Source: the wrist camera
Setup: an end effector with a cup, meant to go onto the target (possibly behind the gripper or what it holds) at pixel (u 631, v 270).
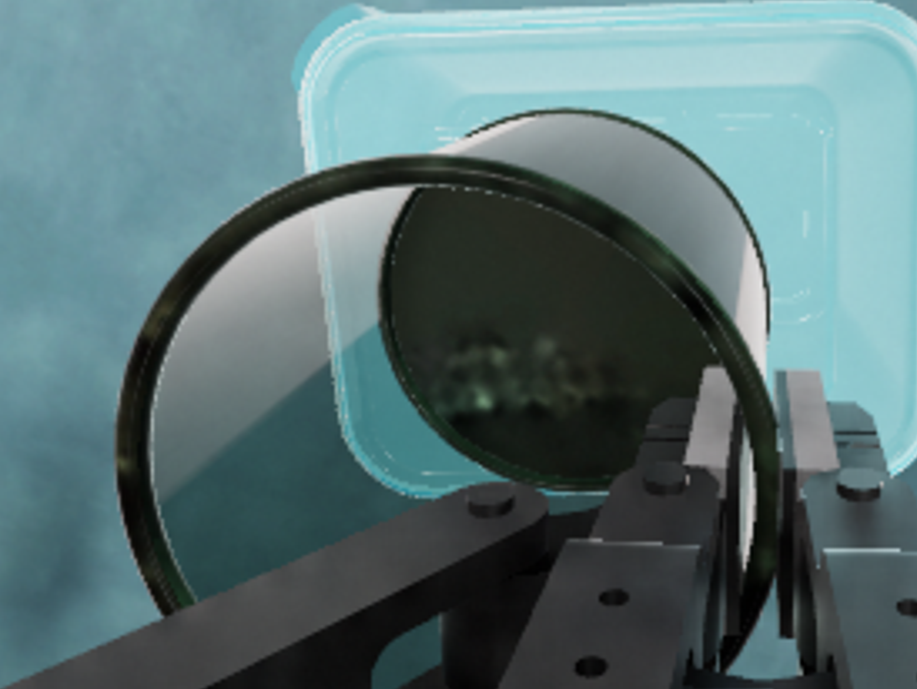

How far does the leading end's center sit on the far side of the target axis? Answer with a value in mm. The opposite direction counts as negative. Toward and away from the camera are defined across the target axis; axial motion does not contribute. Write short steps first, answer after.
Leading end at (573, 303), target at (631, 270)
Gap along the axis ≈ 12.3 mm
Pushed straight on, it lands at (580, 287)
Its miss has a component of 32.0 px further from the camera
Scale that way ≈ 4.2 px/mm
Offset = 32.0 / 4.2 = 7.6 mm
Answer: 7.6
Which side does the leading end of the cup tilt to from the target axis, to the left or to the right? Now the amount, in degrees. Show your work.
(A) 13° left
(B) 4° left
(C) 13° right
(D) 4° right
Leading end at (573, 303)
50 mm back along its center line: (519, 382)
If it were straight, that would be at (536, 395)
The difference has a component of 20.7 px to the left
At about 5.9 px/mm, that's 20.7 / 5.9 = 3.5 mm
Its rear end leans asin(3.5 / 50) = 4° that way, so its leading end points to the right
Answer: D
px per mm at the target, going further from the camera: 4.2
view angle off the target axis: 17°
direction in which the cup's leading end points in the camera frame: [0.06, -0.20, 0.98]
